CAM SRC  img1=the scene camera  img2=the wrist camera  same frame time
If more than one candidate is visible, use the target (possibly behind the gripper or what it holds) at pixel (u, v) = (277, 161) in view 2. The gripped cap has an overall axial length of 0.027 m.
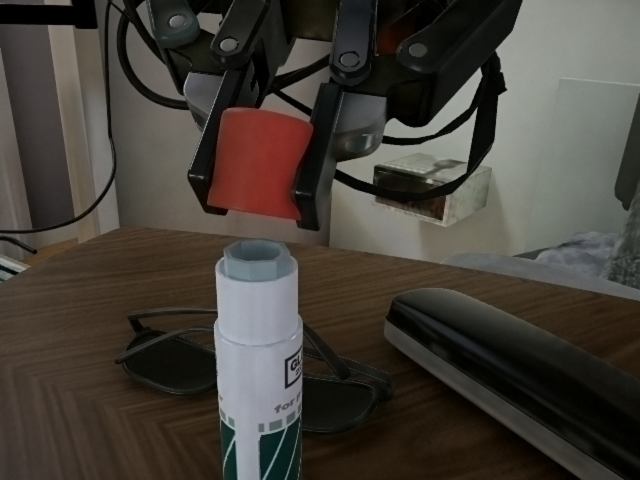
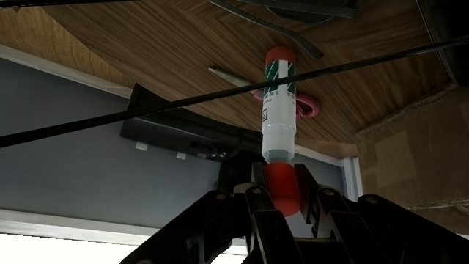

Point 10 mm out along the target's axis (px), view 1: [255, 216]
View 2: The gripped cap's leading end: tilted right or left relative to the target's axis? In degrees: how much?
8 degrees left
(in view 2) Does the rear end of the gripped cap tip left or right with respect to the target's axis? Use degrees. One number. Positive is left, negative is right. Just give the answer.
-8
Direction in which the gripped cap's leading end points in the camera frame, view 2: [0.01, -0.68, 0.73]
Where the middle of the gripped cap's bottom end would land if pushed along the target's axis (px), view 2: [276, 160]
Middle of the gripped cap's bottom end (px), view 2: [276, 173]
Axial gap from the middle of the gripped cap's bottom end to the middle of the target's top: 10 mm
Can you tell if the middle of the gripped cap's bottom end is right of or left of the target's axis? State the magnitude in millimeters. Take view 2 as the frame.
1 mm left
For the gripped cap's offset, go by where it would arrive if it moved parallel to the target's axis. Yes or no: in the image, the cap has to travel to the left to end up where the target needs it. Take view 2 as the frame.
No
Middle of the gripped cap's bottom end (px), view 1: [254, 212]
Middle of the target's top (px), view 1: [256, 250]
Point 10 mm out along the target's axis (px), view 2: [277, 174]
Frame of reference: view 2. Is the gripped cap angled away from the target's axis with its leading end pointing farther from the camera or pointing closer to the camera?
Farther
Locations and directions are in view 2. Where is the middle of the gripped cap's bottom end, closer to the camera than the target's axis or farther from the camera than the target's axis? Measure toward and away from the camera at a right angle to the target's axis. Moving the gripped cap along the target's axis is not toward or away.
Closer
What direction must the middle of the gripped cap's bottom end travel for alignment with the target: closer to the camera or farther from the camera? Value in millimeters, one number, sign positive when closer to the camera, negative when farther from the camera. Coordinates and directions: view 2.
-2
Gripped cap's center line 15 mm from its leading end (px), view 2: [279, 192]
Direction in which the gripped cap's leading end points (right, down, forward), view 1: [-0.17, 0.98, 0.05]
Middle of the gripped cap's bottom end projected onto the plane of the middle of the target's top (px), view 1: [255, 246]
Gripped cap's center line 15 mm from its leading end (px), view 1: [263, 159]
